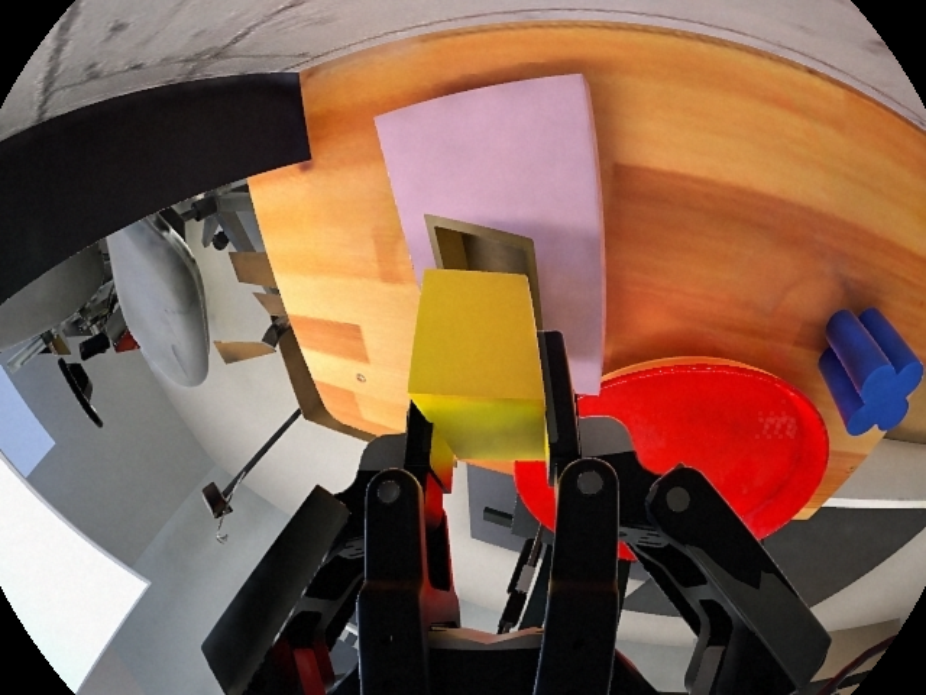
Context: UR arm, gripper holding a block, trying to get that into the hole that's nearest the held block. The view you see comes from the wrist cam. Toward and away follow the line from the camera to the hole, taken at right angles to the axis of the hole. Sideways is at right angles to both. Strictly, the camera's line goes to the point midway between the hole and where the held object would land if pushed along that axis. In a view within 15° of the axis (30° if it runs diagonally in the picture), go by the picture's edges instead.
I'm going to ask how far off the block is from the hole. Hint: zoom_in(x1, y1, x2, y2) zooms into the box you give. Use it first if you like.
zoom_in(340, 100, 710, 470)
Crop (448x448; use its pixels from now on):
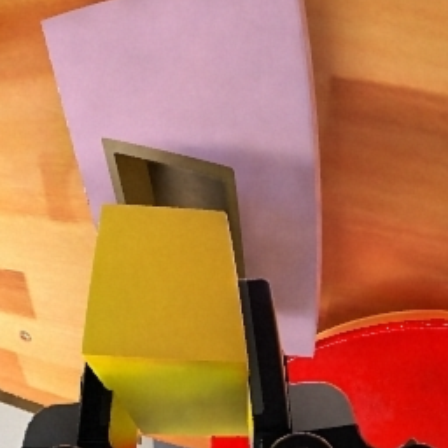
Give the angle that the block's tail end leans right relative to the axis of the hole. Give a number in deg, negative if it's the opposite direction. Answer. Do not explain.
24
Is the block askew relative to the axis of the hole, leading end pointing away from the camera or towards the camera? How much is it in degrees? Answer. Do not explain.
towards, 4 degrees
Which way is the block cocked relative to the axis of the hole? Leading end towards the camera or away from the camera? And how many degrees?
towards, 4 degrees
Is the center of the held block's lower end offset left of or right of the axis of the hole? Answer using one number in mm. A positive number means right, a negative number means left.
4.6
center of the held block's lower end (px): (181, 262)
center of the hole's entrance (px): (179, 233)
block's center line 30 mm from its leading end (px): (184, 365)
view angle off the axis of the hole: 34 degrees
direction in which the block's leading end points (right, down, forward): [0.02, -0.79, 0.62]
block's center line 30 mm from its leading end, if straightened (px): (135, 337)
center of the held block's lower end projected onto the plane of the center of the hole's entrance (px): (194, 241)
